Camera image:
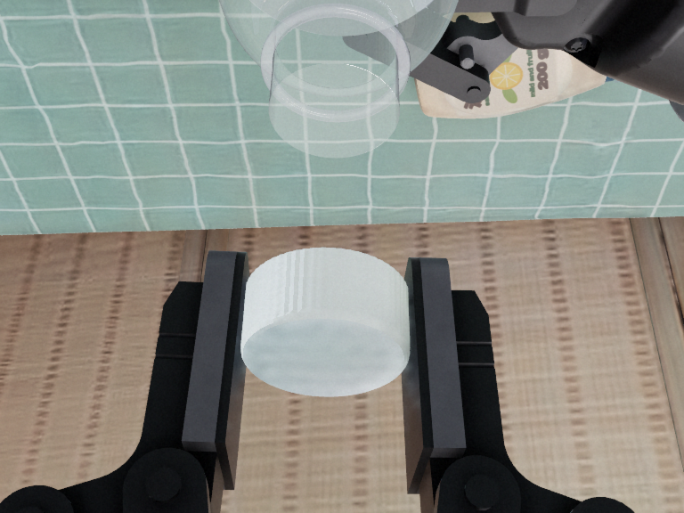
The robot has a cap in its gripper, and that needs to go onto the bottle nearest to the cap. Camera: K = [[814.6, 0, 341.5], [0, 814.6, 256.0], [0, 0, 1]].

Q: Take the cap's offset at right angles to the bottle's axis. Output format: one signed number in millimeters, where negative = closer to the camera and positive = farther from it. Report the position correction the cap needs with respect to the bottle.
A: -12.1
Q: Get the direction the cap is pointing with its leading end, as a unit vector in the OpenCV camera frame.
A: [0.02, -0.80, 0.59]
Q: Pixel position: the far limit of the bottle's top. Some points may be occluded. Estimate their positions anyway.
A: (332, 159)
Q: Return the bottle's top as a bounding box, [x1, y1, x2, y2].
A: [267, 63, 400, 158]
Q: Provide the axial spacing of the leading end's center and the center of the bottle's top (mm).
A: 34.8
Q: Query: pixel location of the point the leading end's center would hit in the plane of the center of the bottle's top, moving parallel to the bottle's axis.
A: (330, 155)
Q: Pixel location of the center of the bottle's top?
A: (334, 114)
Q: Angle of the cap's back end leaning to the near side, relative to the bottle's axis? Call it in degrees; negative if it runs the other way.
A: 1
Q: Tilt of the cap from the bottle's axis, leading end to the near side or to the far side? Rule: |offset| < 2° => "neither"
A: neither
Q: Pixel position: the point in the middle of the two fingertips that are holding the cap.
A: (325, 309)
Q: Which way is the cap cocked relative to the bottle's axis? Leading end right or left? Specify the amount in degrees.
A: 0°
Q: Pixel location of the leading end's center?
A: (327, 295)
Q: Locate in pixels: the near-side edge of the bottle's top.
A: (335, 63)
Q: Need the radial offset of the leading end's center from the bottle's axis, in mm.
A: 12.1
